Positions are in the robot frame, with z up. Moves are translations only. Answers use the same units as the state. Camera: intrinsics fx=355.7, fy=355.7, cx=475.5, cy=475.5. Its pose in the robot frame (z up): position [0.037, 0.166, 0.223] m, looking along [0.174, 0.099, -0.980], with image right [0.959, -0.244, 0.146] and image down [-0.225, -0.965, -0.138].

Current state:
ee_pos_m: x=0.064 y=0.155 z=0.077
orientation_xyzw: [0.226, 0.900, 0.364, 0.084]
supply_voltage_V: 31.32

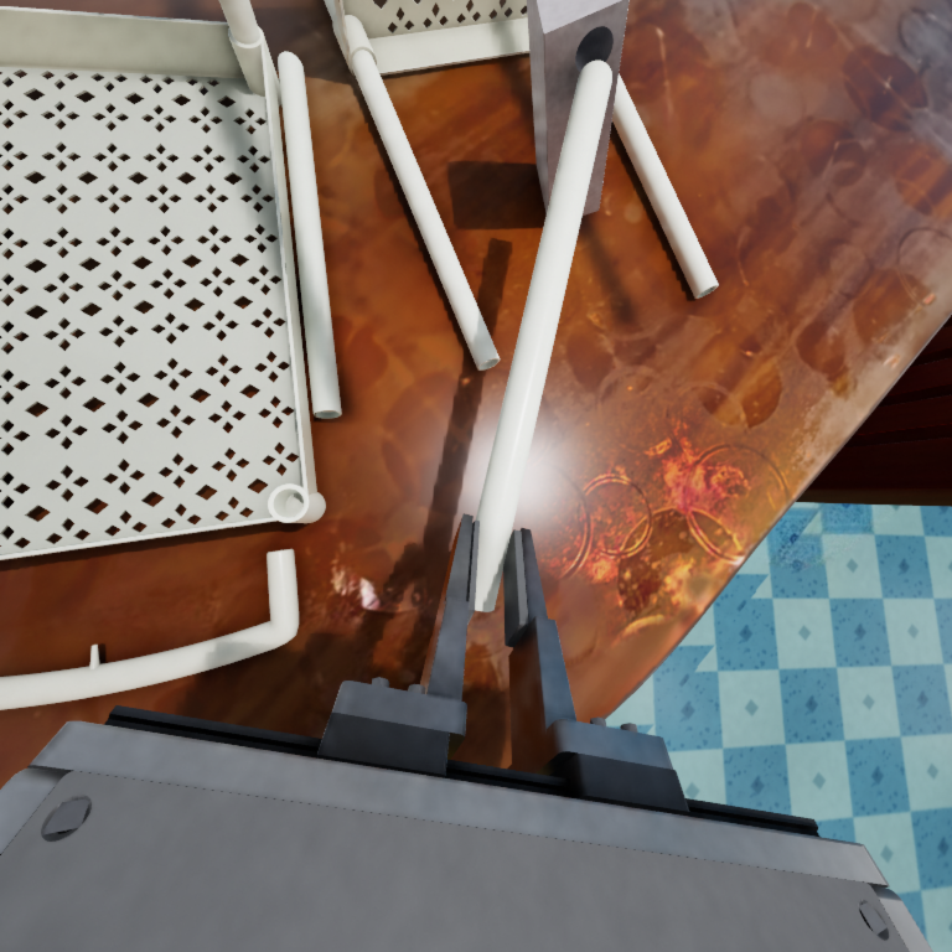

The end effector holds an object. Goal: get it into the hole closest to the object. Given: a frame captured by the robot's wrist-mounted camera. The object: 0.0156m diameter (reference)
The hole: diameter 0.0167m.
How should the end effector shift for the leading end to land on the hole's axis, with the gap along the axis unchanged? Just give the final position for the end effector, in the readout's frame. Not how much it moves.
x=0.063 y=0.155 z=0.082

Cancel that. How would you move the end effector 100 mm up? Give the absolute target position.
x=0.064 y=0.155 z=0.177
